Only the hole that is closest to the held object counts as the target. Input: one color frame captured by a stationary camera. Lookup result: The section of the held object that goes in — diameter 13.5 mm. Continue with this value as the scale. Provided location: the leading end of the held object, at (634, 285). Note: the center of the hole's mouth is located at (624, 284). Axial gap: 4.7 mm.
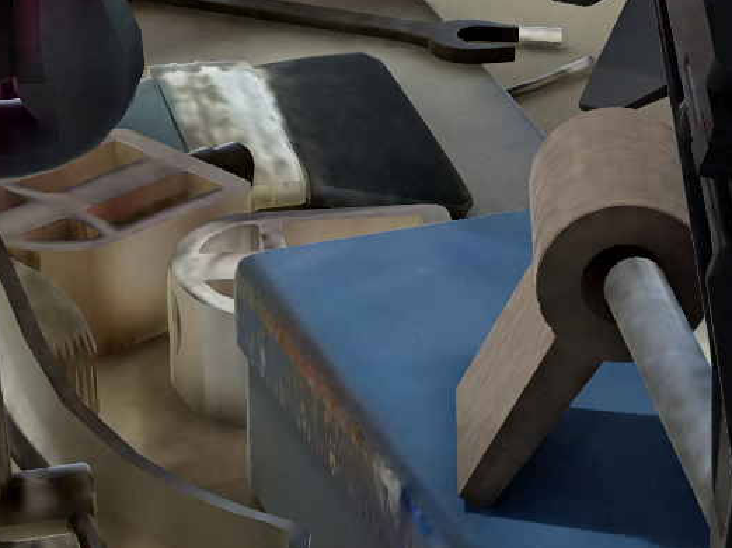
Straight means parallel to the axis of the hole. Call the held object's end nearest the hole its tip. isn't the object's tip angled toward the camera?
no
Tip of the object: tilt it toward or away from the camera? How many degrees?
Toward, 5°
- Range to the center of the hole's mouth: 79.9 cm
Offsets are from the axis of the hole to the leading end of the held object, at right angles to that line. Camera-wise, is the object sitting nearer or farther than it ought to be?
nearer
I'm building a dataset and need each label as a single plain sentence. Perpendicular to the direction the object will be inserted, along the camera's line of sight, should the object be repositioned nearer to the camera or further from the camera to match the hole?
It should be repositioned further from the camera.
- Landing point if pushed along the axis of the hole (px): (633, 275)
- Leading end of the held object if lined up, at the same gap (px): (625, 294)
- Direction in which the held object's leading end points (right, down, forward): [-0.13, -0.35, 0.93]
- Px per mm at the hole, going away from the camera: 4.2
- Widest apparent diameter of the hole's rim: 89 px
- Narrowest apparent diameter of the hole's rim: 79 px
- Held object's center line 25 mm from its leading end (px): (654, 326)
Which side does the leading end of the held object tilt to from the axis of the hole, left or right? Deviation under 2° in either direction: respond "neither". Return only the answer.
Left
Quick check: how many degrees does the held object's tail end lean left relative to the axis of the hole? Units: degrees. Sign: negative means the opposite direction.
-7
